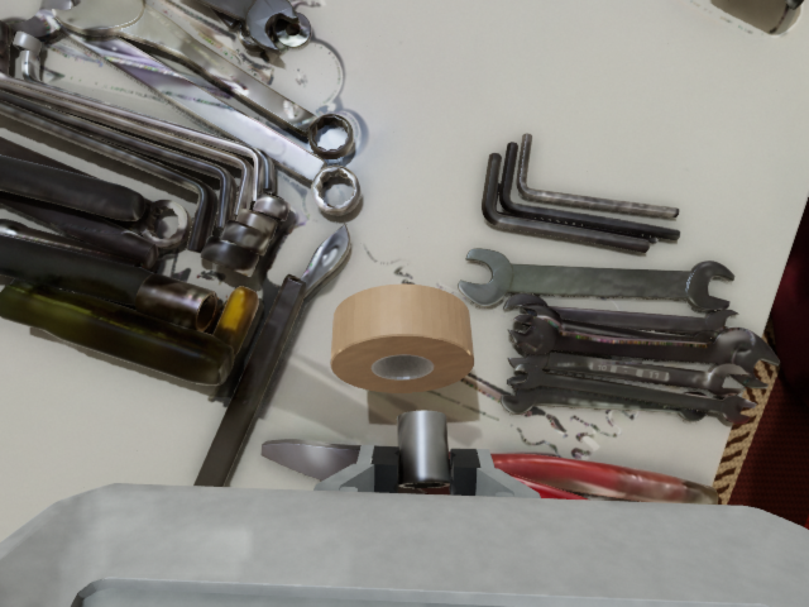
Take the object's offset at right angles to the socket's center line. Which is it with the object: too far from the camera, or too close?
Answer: Too far from the camera, 9.7 mm.

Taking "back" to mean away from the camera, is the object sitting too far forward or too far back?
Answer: too far back

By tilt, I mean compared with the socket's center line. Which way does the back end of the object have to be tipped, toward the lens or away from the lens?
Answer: Toward the lens

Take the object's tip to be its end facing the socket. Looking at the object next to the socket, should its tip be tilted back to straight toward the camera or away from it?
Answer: Its tip should be tilted back away from the camera.

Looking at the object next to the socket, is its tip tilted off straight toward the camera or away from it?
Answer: Its tip is tilted off toward the camera.

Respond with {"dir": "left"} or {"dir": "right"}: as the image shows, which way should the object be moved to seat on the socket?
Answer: {"dir": "left"}

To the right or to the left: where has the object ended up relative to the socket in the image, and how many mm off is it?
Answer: To the right, 7.1 mm

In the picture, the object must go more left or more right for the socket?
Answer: More left
